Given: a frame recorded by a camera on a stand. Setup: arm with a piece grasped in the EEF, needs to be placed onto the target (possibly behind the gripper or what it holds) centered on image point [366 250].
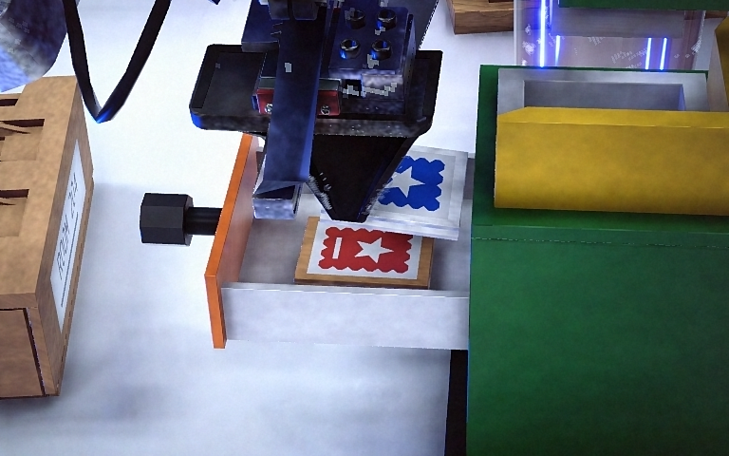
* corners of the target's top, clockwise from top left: [308, 215], [436, 222], [427, 287], [292, 278]
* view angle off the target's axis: 51 degrees
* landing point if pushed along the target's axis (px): [395, 249]

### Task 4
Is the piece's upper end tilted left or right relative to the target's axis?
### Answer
right

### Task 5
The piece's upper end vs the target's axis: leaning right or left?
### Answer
right
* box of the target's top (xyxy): [292, 215, 436, 287]
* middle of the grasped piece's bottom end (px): [394, 193]

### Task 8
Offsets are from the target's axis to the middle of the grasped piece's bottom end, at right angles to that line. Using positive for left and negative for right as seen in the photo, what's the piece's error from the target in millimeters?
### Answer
-9 mm

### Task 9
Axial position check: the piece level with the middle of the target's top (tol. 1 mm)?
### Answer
no
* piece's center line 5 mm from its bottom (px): [395, 182]

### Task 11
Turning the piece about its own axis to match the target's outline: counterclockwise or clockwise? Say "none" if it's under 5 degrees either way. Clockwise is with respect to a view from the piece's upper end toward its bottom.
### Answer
none
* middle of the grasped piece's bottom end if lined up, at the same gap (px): [364, 193]

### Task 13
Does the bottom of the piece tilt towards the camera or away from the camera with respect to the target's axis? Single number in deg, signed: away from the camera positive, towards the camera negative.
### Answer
11

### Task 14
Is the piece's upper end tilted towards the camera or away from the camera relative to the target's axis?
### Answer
towards
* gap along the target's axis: 22 mm
